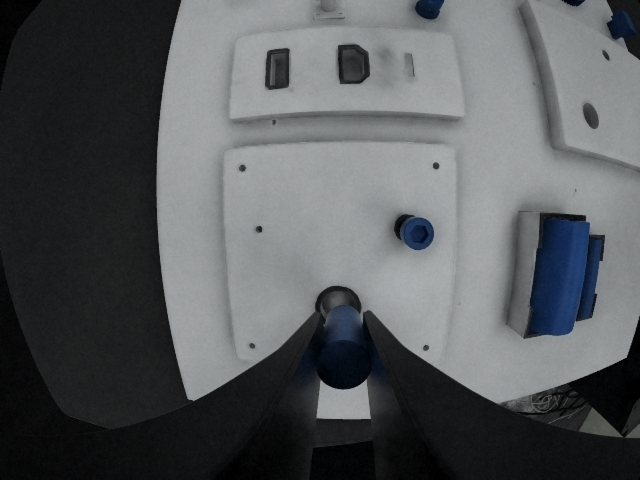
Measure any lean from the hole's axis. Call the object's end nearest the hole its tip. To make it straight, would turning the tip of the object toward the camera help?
Yes

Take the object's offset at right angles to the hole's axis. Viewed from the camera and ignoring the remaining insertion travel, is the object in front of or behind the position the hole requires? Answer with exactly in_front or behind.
behind

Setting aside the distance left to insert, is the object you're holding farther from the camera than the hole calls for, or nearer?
Farther

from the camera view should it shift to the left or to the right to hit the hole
to the left
